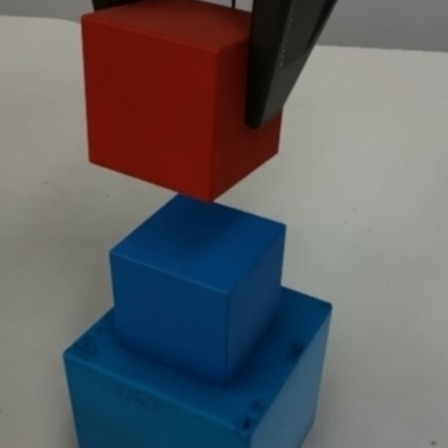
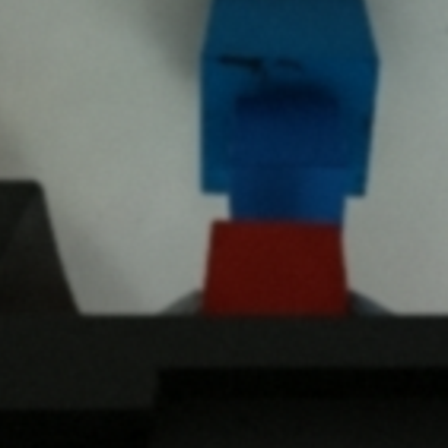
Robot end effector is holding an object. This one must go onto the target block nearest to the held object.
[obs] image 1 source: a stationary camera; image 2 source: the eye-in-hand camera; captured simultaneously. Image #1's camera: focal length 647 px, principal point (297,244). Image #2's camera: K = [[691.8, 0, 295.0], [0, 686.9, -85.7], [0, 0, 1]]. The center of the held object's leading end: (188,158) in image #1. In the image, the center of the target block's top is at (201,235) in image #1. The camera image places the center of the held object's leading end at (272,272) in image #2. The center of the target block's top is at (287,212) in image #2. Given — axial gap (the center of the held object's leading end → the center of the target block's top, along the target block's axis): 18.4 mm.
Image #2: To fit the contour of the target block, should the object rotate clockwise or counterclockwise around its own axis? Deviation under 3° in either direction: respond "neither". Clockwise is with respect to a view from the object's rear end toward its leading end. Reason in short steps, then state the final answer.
Across its leading end, its midline runs from (210,270) to (335,273)
Matched to the target block, that would run from (210,272) to (335,272)
So it's rolled about 2° clockwise
Answer: neither
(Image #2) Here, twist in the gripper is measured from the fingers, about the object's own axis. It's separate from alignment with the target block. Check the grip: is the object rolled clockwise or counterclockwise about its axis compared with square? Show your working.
Across its leading end, its midline runs from (210,270) to (335,273)
Square in the fingers, that would run from (210,272) to (335,272)
So it's rolled about 2° clockwise
Answer: clockwise
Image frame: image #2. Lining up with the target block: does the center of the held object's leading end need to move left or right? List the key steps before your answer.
Leading end at (272,272), target block at (287,212)
Gap along the axis ≈ 18.4 mm
Pushed straight on, it lands at (273,211)
Its miss has a component of 13.3 px left
Scale that way ≈ 3.97 px/mm
Offset = 13.3 / 3.97 = 3.4 mm
Answer: right
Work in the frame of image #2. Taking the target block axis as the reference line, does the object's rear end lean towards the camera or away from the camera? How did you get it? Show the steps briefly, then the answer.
If it were straight, the object would be seen about 48° from end-on
It's seen about 45° from end-on
Its rear end leans 48 - 45 = 3° towards the camera, so its leading end points away from the camera
Answer: towards
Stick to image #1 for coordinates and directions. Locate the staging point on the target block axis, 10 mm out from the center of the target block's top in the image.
(201,197)
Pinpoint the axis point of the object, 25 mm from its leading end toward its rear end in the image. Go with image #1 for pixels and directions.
(192,38)
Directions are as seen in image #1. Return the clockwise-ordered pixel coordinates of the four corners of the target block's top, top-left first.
(105,250), (179,189), (288,222), (229,293)
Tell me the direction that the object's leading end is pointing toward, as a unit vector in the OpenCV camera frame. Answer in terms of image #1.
[-0.12, 0.84, 0.52]
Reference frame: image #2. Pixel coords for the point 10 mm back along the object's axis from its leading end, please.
(272,309)
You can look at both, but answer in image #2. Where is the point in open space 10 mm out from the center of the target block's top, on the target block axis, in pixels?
(287,243)
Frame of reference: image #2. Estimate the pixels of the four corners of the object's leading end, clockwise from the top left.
(211,217), (340,221), (330,323), (208,320)
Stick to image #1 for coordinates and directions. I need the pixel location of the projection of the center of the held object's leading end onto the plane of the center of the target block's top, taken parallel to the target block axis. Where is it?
(189,231)
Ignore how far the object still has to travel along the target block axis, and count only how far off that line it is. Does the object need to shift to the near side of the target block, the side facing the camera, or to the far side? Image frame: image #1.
near
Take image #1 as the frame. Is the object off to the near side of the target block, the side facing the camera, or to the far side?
far
